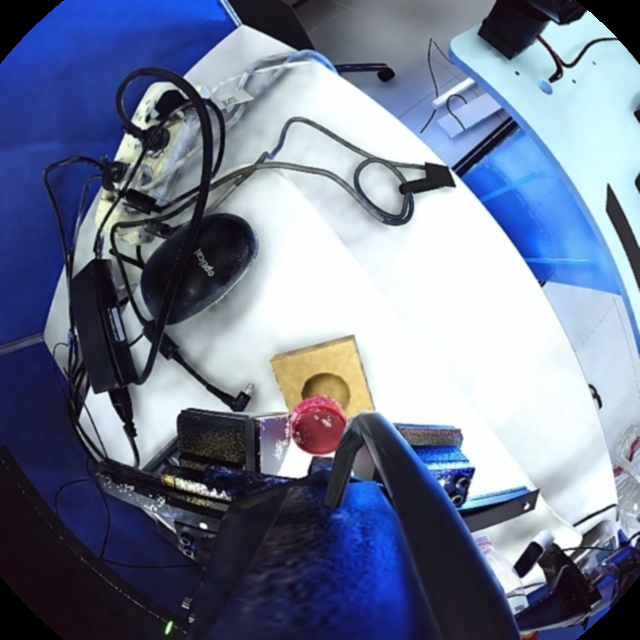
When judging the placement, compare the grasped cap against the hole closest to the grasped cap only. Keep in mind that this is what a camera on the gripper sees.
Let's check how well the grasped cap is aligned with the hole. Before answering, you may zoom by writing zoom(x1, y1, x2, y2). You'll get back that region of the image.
zoom(270, 350, 390, 470)
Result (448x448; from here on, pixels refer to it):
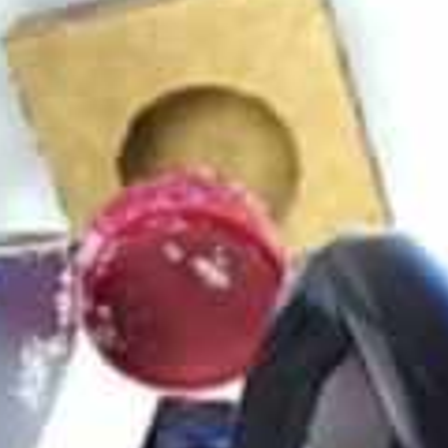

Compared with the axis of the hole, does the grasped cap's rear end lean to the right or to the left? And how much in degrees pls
Right, 6°

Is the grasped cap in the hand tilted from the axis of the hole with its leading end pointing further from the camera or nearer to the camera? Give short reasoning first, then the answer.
Leading end at (180, 256)
10 mm back along its center line: (180, 280)
If it were straight, that would be at (170, 289)
The difference has a component of 10.4 px nearer to the camera
At about 5.26 px/mm, that's 10.4 / 5.26 = 2.0 mm
Its rear end leans asin(2.0 / 10) = 12° that way, so its leading end points further from the camera
Answer: Further

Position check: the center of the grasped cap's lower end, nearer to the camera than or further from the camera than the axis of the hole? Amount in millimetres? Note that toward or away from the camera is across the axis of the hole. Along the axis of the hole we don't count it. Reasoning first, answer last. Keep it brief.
Leading end at (180, 256), hole at (209, 169)
Gap along the axis ≈ 31.6 mm
Pushed straight in, it lands at (206, 170)
Its miss has a component of 1.7 px further from the camera
Scale that way ≈ 4.63 px/mm
Offset = 1.7 / 4.63 = 0.4 mm
Answer: Further, 0.4 mm

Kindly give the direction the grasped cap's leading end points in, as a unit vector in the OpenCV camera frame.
[0.00, -0.04, 1.00]

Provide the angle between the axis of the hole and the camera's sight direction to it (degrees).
28°
